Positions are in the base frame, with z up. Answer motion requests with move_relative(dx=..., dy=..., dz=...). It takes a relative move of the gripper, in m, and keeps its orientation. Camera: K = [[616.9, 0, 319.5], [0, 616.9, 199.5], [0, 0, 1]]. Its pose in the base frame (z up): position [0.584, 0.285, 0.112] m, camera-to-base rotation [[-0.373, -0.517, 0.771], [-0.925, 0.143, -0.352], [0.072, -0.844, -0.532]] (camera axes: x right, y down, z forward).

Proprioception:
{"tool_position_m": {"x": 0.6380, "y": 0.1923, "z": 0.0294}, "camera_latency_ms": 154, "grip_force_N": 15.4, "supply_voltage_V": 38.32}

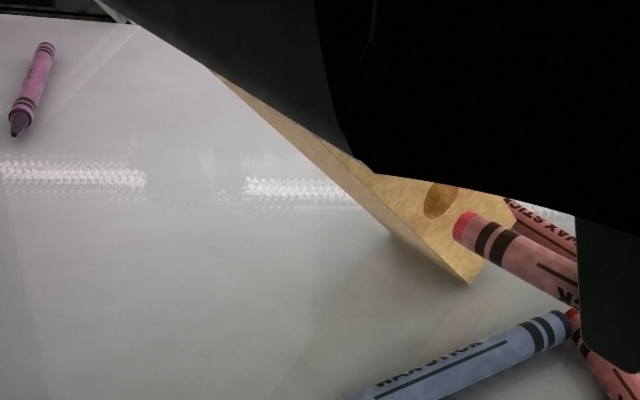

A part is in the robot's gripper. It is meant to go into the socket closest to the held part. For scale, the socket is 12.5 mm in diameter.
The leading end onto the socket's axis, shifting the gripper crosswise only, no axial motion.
move_relative(dx=-0.0001, dy=0.0002, dz=0.0046)
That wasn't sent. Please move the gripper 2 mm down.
move_relative(dx=0.0000, dy=0.0000, dz=-0.0020)
